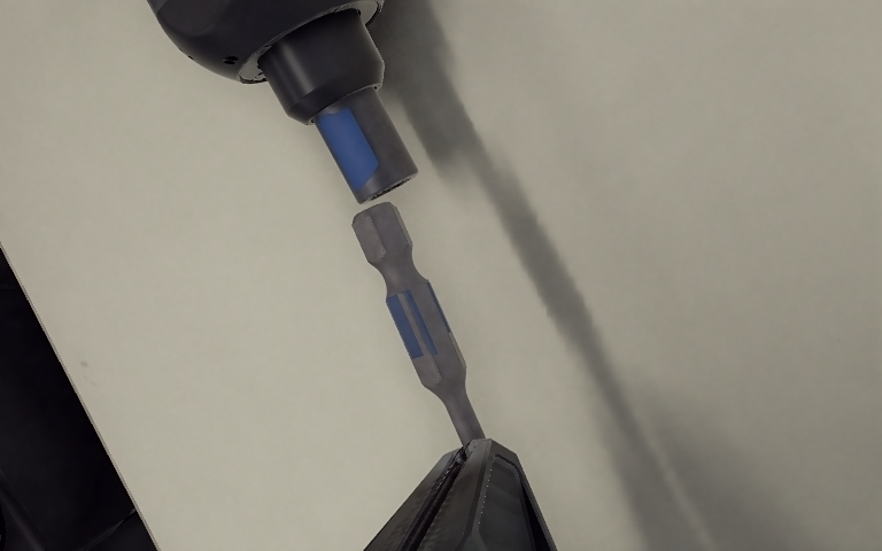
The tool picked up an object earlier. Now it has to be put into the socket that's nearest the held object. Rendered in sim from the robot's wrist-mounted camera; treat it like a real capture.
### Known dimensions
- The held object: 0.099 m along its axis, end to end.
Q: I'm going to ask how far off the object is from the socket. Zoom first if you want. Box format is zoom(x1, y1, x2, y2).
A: zoom(200, 130, 490, 420)
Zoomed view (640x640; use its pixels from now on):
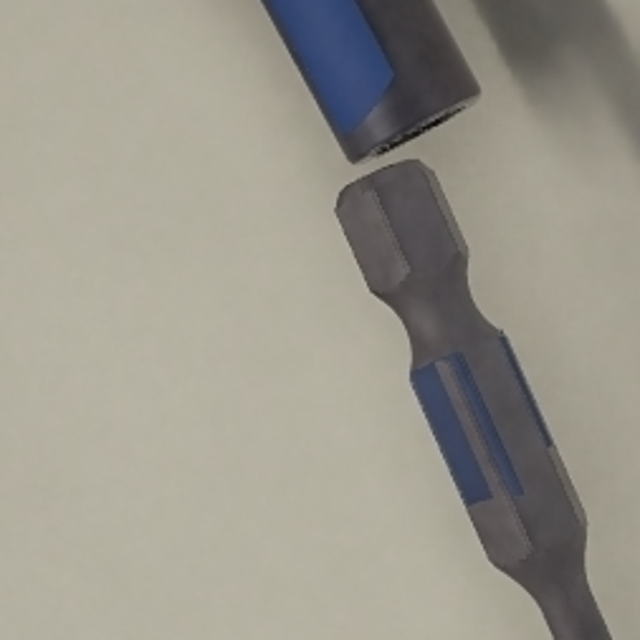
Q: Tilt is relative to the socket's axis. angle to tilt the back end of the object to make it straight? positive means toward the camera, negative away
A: -4.2°
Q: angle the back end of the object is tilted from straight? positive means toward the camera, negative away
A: +4.2°
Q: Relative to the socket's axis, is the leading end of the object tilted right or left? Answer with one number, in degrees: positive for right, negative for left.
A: 4.6
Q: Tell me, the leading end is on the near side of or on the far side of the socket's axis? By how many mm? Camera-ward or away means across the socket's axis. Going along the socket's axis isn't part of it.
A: Unclear from this view: somewhere between 17.0 mm to the near side and 3.0 mm to the near side. I'd look again from closer, or from another side.
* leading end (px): (377, 174)
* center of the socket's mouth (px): (419, 131)
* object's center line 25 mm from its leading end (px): (537, 535)
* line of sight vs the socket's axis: 86.9°
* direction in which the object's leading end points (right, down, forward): [-0.40, -0.91, 0.01]
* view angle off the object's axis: 83.4°
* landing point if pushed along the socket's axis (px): (365, 152)
